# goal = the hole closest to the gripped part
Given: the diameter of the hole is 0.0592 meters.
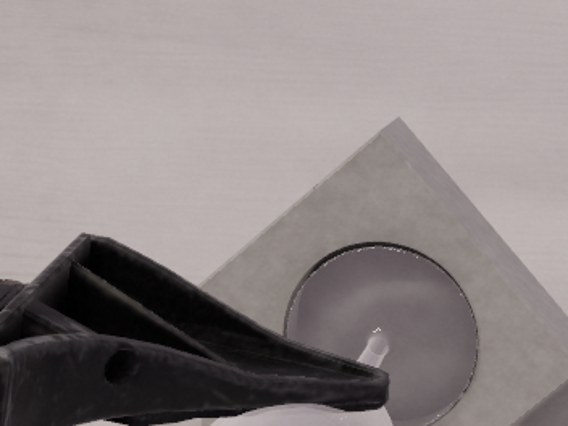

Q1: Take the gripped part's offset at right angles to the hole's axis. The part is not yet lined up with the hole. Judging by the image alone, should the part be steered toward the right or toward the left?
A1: Toward the left
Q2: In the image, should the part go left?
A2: Yes
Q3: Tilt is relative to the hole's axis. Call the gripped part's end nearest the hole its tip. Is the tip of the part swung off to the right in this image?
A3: No.
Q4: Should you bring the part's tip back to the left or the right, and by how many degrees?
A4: The right, 4°
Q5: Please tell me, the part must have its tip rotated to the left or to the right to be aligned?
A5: To the right.
